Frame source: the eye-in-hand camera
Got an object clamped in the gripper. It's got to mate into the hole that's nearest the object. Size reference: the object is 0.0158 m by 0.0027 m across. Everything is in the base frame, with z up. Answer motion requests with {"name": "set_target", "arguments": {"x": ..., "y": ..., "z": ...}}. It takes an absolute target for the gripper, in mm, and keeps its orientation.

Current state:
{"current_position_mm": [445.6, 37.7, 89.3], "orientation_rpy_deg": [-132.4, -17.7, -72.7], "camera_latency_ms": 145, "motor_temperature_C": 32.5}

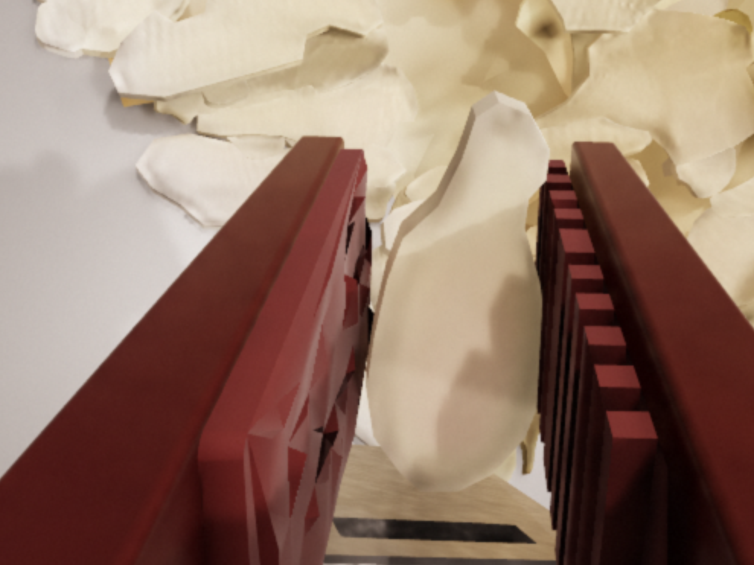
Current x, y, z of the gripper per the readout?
[445.6, 37.7, 89.3]
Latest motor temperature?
32.5 C
